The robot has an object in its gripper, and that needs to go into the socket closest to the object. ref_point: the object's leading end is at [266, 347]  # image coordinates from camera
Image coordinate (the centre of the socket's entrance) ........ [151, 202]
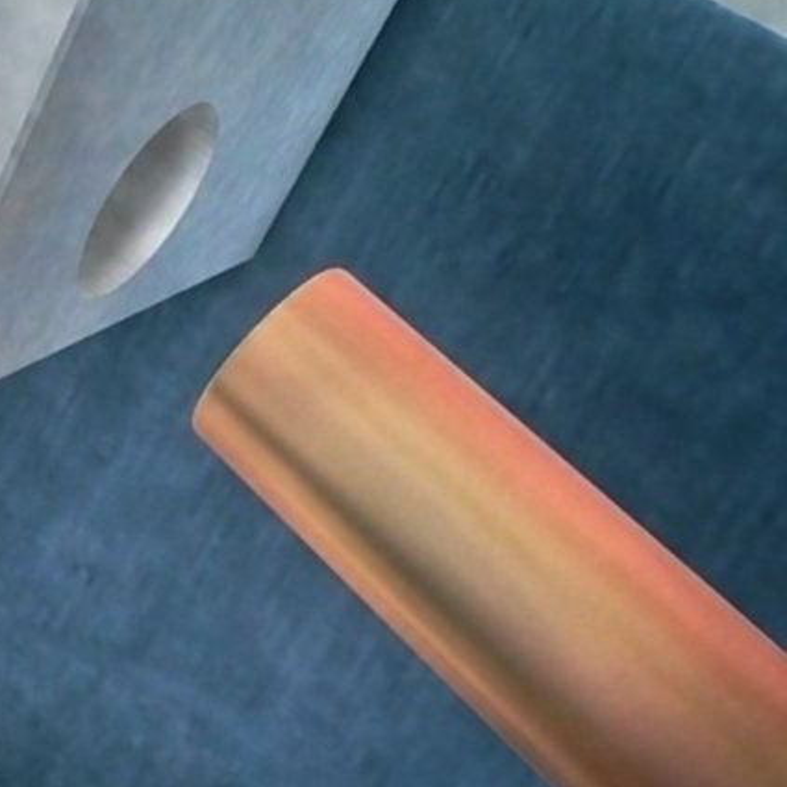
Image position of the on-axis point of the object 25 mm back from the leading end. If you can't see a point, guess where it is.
[438, 507]
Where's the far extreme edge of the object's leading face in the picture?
[283, 357]
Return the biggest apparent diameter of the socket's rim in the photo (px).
230
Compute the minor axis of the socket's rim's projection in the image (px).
73
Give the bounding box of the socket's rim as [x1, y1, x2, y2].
[78, 102, 219, 297]
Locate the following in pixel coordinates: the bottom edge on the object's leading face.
[192, 428]
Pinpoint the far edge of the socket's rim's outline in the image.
[177, 222]
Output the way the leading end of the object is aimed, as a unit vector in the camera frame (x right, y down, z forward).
[-0.70, -0.66, 0.28]
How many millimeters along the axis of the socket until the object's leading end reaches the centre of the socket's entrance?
19.3 mm
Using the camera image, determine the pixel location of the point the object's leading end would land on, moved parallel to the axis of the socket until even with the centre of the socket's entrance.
[129, 253]
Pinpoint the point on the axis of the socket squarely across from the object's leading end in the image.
[293, 297]
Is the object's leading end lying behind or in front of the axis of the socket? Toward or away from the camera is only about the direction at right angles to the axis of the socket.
behind
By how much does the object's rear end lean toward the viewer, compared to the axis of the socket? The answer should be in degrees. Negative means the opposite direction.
2
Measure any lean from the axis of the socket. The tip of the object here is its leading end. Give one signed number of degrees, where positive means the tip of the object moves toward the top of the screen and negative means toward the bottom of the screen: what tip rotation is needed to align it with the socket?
-8
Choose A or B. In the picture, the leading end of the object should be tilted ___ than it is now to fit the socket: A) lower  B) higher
A
